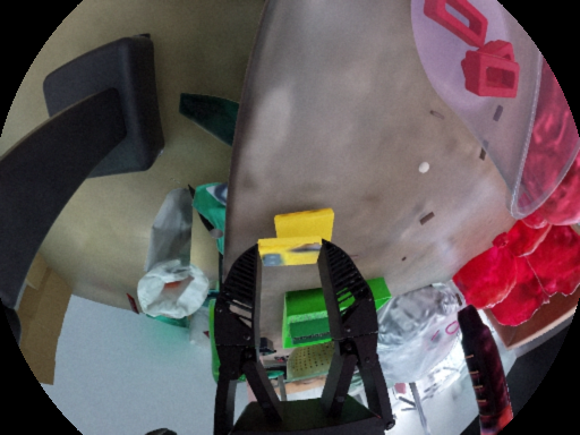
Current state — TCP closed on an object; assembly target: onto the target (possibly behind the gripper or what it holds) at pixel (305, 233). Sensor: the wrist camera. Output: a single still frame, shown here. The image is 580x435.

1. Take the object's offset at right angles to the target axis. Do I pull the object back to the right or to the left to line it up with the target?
right
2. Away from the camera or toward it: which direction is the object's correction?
Toward the camera.
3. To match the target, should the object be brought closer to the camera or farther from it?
Closer
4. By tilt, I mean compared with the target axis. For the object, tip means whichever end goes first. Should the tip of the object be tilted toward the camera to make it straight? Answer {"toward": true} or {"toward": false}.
{"toward": false}
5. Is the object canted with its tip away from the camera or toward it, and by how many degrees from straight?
Tip toward the camera, 9°
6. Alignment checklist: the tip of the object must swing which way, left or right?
left
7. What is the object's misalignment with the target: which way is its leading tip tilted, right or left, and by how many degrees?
Right, 6 degrees
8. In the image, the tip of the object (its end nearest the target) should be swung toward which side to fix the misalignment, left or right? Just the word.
left
